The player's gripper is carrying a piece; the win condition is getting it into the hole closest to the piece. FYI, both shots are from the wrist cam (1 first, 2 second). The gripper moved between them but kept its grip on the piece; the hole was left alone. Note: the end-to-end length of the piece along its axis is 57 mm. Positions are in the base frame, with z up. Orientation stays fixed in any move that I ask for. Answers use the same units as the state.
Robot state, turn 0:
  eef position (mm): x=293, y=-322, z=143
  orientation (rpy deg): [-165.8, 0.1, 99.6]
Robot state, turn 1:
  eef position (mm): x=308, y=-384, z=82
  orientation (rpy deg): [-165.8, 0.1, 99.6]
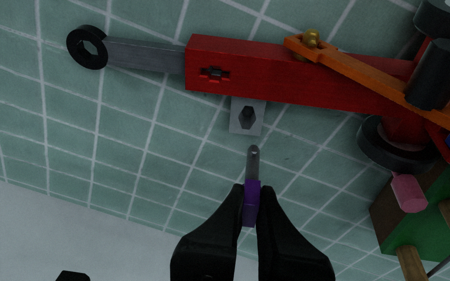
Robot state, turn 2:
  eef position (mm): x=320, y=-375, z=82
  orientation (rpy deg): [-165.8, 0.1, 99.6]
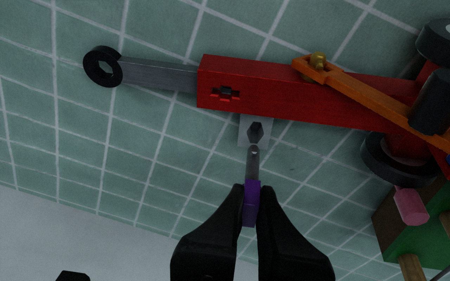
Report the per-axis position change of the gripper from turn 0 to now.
x=27, y=-53, z=-61
